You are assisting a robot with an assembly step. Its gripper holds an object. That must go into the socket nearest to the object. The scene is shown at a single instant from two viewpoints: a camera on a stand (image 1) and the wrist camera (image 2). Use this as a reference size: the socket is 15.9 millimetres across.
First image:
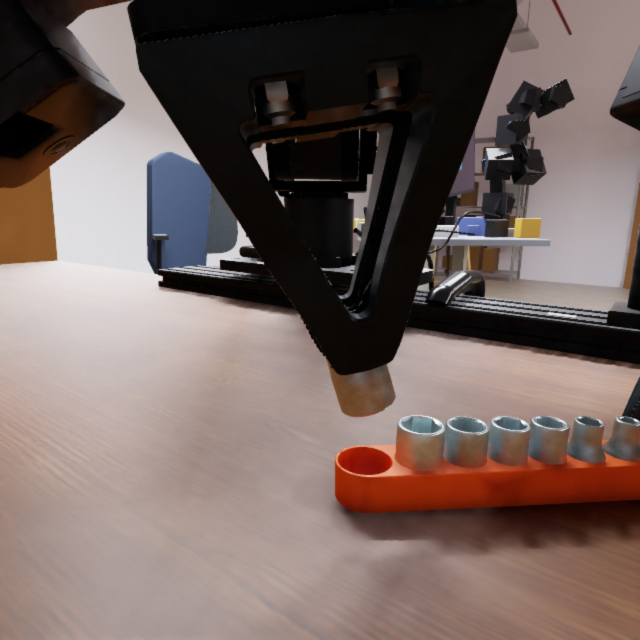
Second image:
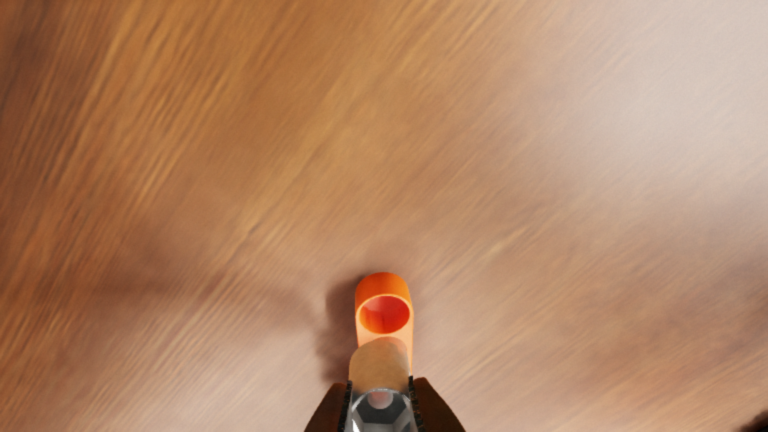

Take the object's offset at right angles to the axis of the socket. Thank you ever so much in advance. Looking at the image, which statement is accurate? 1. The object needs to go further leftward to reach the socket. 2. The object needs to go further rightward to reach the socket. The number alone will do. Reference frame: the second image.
2

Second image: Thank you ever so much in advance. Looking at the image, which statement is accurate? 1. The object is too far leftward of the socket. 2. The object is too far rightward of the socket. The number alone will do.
1

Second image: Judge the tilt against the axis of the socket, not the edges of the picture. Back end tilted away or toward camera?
toward

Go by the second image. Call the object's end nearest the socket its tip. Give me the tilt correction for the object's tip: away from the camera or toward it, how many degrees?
Toward the camera, 17.7°

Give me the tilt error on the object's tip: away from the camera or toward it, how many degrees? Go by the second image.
Away from the camera, 17.7°
